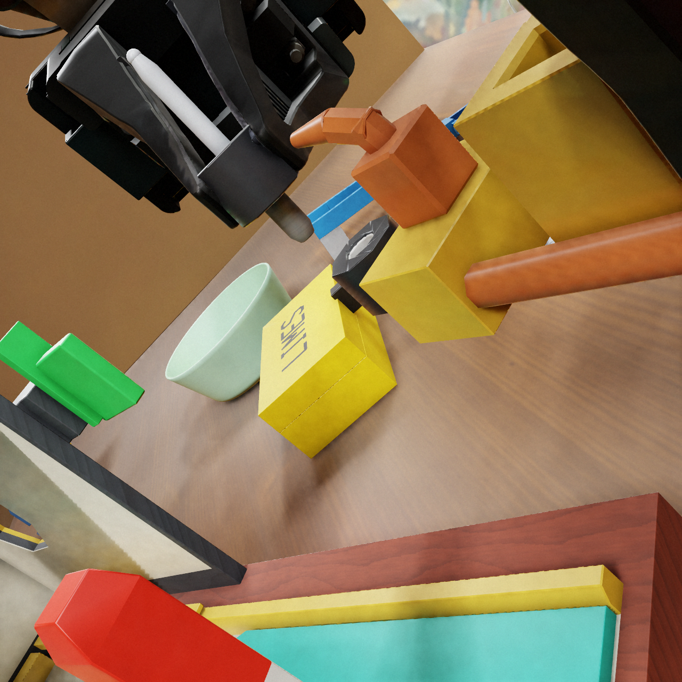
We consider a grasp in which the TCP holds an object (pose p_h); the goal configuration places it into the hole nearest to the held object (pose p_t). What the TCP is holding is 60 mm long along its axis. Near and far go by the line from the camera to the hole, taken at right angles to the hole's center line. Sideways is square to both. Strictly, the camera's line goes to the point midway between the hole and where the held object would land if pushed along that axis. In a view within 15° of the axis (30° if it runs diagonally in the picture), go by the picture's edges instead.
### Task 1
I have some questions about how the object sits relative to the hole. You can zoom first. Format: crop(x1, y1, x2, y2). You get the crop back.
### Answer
crop(220, 120, 410, 310)
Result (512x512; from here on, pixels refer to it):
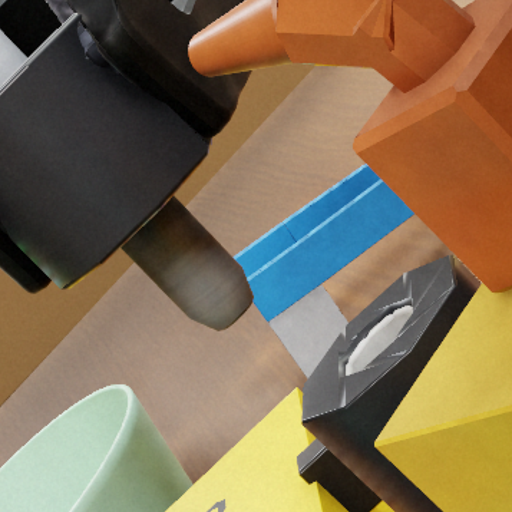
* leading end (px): [237, 315]
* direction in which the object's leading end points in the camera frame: [0.68, 0.68, 0.29]
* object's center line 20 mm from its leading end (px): [87, 160]
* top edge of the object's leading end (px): [259, 294]

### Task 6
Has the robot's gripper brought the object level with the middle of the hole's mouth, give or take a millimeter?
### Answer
no
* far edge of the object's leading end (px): [234, 311]
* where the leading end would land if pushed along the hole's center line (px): [311, 387]

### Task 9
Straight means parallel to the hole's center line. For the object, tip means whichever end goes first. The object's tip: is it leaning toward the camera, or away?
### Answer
toward

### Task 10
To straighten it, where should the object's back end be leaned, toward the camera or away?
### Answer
It should be leaned toward the camera.

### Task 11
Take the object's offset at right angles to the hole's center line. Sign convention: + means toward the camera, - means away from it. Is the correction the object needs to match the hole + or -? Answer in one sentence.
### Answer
The correction is +.

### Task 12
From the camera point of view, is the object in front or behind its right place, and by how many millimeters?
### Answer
Behind, 4 mm
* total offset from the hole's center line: 9 mm
